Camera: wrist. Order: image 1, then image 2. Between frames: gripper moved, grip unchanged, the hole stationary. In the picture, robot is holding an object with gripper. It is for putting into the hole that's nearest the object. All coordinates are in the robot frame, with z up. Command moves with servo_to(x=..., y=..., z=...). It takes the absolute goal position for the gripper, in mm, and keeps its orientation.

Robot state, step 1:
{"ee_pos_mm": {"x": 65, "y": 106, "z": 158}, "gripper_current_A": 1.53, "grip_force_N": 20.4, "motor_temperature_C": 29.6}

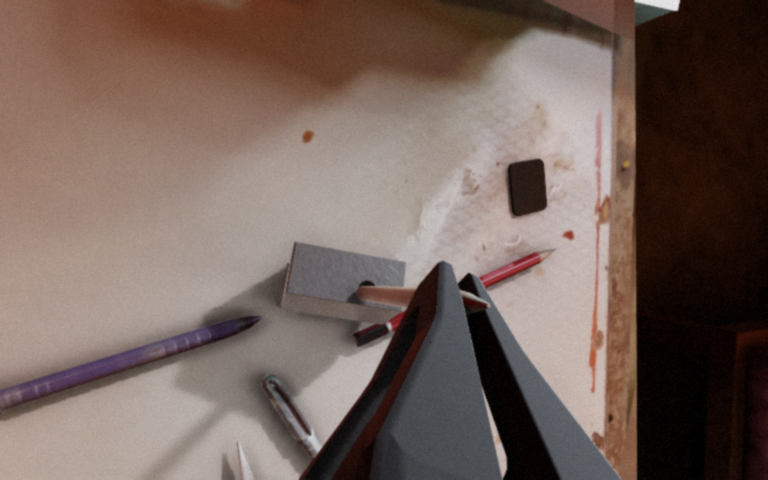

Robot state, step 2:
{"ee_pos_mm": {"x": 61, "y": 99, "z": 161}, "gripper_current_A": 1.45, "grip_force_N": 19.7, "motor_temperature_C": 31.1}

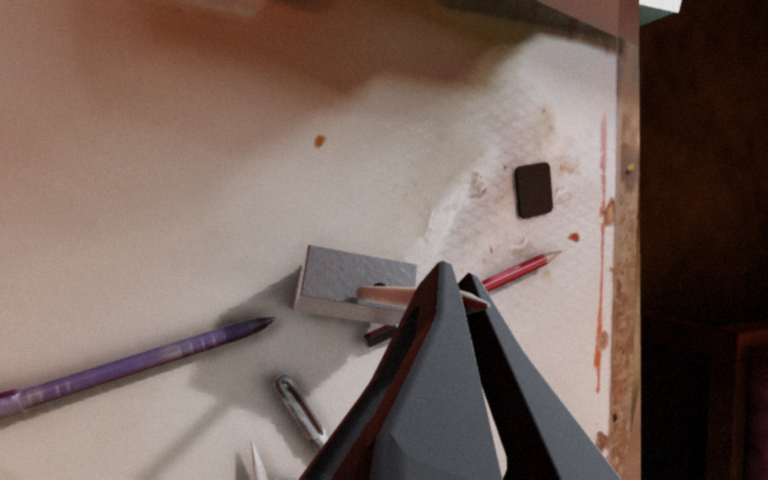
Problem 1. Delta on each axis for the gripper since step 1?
{"x": -4, "y": -7, "z": 3}
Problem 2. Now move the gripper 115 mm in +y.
servo_to(x=61, y=214, z=161)
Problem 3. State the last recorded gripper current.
1.45 A
